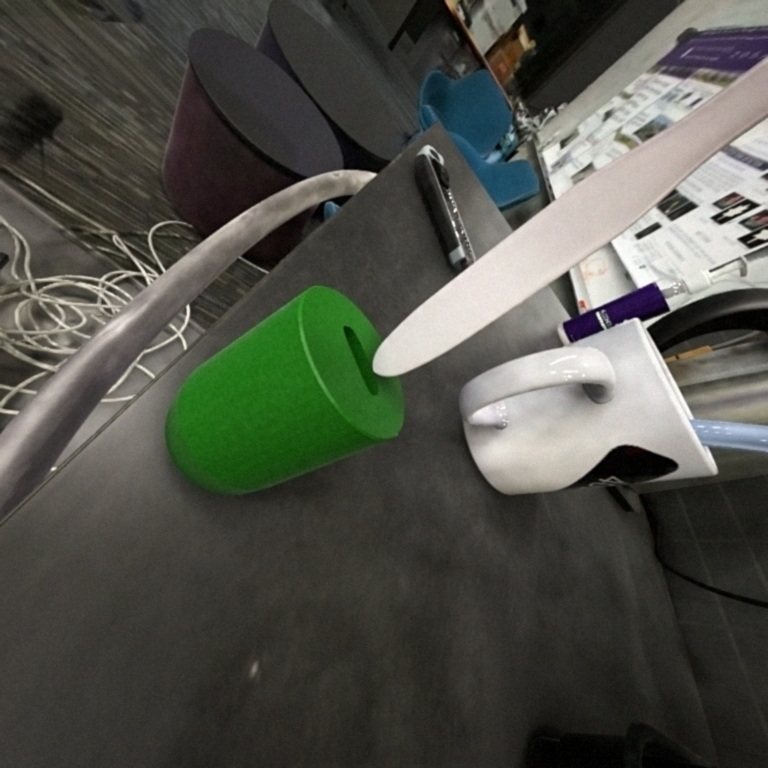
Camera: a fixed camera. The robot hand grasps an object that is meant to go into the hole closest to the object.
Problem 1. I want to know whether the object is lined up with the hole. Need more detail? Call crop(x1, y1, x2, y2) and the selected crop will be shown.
crop(270, 170, 570, 470)
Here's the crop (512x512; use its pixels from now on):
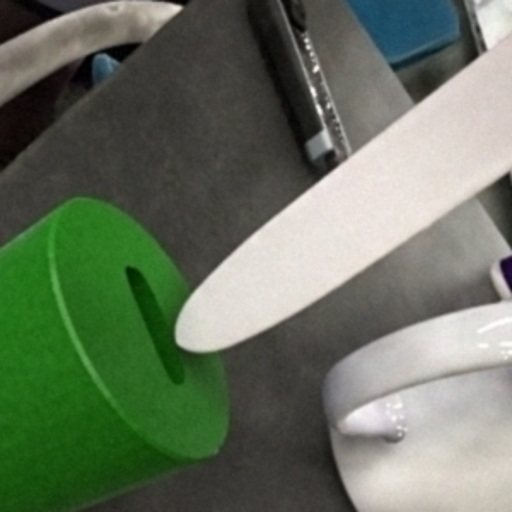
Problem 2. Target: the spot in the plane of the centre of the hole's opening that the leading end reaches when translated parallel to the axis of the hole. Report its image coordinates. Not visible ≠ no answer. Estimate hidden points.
[173, 345]
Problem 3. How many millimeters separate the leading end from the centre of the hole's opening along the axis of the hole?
1.0 mm
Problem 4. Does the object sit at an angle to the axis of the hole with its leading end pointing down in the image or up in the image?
Down
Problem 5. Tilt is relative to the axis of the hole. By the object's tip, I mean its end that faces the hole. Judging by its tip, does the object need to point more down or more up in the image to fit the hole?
up
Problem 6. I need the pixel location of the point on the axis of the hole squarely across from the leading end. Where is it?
[162, 322]
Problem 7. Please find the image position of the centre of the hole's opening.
[157, 324]
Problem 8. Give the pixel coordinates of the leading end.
[178, 343]
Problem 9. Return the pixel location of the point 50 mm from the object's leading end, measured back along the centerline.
[466, 132]
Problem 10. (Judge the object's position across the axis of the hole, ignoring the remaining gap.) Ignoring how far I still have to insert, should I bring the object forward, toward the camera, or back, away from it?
I should bring it forward.
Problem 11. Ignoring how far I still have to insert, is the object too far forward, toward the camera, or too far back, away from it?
It's too far back.
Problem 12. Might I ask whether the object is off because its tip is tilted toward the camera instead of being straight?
Yes
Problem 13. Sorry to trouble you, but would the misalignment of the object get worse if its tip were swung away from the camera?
No
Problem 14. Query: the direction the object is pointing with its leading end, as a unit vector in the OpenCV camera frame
[-0.79, 0.56, 0.25]
